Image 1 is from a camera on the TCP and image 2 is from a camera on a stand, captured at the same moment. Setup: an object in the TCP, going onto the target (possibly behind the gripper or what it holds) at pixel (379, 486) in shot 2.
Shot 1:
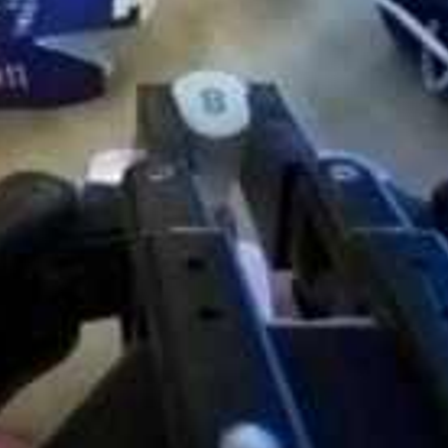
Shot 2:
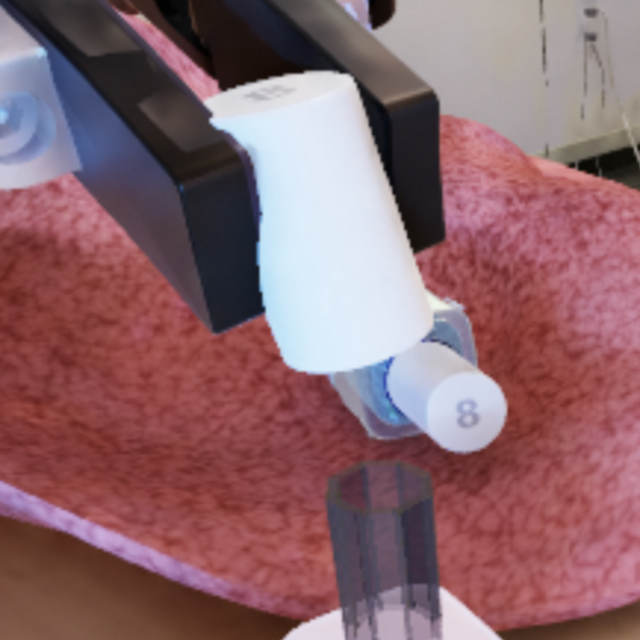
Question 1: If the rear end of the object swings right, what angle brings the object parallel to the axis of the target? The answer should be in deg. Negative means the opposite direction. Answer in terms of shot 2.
+13
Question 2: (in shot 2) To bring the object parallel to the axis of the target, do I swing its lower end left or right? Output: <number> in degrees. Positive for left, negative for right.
+13
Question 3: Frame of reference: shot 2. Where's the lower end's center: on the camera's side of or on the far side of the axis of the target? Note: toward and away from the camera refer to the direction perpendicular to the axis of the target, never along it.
Far side
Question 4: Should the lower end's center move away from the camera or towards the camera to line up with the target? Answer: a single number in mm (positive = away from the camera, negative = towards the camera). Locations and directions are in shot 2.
-2.7
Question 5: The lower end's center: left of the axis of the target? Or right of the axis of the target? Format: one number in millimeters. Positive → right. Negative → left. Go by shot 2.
-0.4
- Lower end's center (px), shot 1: (197, 177)
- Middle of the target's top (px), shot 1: (207, 219)
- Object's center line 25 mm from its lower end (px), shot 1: (211, 108)
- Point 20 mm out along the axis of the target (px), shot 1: (199, 164)
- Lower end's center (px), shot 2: (360, 337)
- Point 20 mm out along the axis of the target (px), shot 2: (363, 337)
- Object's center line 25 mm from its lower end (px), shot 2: (278, 118)
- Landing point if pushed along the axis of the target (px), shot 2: (375, 475)
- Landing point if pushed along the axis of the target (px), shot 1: (204, 229)
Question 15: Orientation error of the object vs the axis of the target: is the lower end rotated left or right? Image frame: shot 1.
Left
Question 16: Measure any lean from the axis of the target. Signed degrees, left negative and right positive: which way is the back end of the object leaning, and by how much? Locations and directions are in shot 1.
+11°
